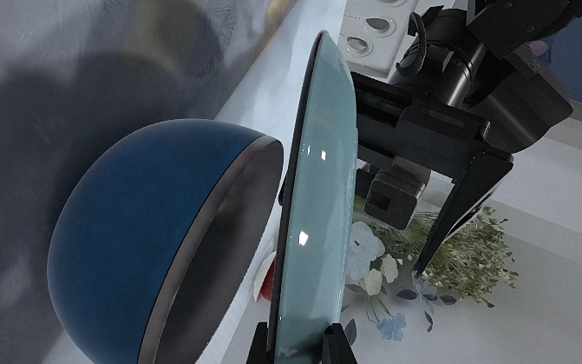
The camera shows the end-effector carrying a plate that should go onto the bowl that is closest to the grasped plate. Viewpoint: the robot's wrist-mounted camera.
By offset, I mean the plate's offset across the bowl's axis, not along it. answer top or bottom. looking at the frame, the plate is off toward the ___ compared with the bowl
top
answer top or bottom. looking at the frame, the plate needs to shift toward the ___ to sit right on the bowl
bottom
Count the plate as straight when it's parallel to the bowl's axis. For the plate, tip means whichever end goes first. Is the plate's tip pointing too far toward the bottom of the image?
Yes
